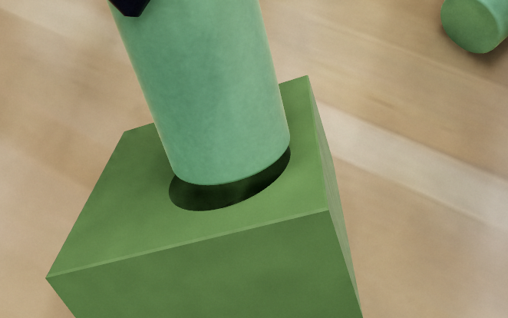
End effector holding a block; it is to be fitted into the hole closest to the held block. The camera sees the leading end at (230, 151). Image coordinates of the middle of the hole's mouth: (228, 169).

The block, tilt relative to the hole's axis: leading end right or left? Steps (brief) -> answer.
Leading end at (230, 151)
30 mm back along its center line: (201, 59)
If it were straight, that would be at (193, 61)
The difference has a component of 8.5 px right
At about 3.64 px/mm, that's 8.5 / 3.64 = 2.3 mm
Its rear end leans asin(2.3 / 30) = 4° that way, so its leading end points left
So: Left
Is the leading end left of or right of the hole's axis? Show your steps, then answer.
Leading end at (230, 151), hole at (228, 169)
Gap along the axis ≈ 5.0 mm
Pushed straight in, it lands at (236, 164)
Its miss has a component of 9.5 px right
Scale that way ≈ 3.22 px/mm
Offset = 9.5 / 3.22 = 3.0 mm
So: Right
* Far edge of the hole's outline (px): (217, 143)
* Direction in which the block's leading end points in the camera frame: [0.26, 0.80, 0.53]
